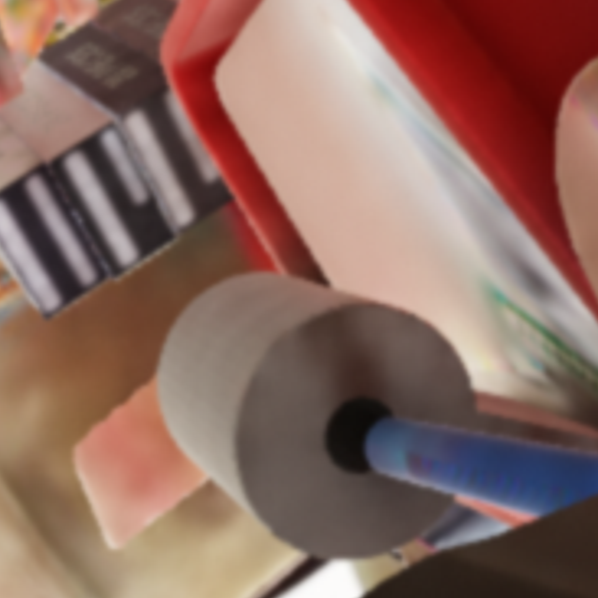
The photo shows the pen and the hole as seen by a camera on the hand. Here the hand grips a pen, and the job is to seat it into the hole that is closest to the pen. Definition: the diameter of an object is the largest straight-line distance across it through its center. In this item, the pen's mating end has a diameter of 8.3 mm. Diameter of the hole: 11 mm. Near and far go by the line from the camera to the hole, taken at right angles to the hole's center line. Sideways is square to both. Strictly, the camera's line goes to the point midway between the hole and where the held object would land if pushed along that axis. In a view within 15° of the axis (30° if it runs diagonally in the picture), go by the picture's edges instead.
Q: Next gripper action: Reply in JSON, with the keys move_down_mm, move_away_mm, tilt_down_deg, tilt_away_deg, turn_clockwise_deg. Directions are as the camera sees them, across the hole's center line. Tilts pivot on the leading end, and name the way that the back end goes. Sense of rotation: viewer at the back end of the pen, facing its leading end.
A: {"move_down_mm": 0.4, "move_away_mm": -2.8, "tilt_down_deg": 8, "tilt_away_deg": -4, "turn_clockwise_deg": 0}
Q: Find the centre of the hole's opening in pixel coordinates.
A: (361, 435)
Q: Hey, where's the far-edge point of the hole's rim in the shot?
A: (392, 452)
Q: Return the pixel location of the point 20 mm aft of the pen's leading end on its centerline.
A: (462, 462)
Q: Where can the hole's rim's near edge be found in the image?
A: (329, 417)
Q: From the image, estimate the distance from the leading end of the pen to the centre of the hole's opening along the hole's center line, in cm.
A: 0.09
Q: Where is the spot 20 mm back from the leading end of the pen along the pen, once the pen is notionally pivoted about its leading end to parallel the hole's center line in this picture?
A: (444, 477)
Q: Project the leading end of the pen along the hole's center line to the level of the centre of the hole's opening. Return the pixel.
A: (378, 442)
